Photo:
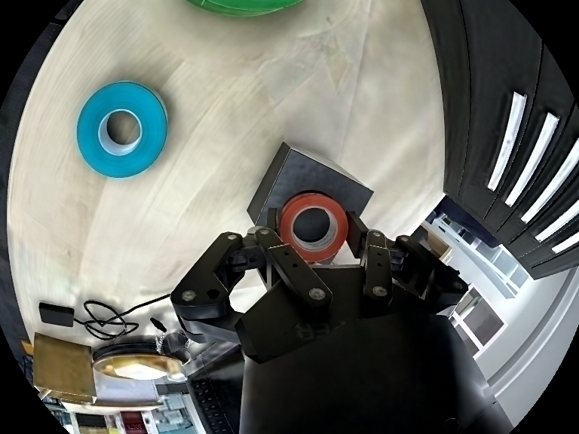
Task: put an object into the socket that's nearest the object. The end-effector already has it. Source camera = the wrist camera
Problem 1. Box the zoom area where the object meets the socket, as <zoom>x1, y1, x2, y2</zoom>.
<zoom>250, 180, 360, 290</zoom>
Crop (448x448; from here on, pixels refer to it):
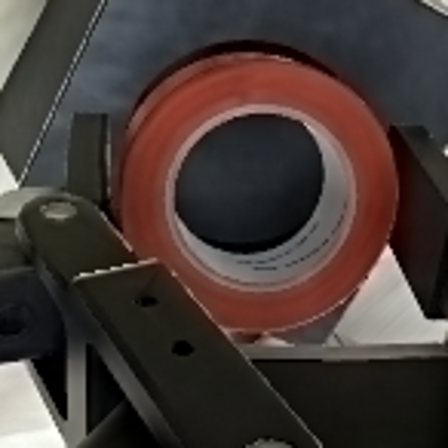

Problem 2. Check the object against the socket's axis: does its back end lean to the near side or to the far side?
Near side

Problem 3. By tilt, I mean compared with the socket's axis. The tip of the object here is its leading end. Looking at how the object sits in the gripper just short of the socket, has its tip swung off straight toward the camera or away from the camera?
Its tip has swung 9° away from the camera.

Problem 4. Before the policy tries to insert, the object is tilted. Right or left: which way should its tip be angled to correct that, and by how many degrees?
Right, 6 degrees

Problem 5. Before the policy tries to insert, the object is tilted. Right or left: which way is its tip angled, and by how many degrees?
Left, 6 degrees

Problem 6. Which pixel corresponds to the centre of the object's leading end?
[246, 177]

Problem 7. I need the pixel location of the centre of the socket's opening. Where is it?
[245, 157]

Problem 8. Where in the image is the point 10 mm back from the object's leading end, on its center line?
[253, 188]

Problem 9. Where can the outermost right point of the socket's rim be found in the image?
[364, 129]

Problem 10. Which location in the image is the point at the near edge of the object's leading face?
[214, 53]

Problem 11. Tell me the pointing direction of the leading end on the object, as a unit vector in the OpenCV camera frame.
[-0.05, -0.17, 0.98]

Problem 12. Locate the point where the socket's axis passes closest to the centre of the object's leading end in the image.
[251, 181]

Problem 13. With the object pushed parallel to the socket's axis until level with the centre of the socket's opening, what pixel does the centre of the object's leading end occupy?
[241, 153]
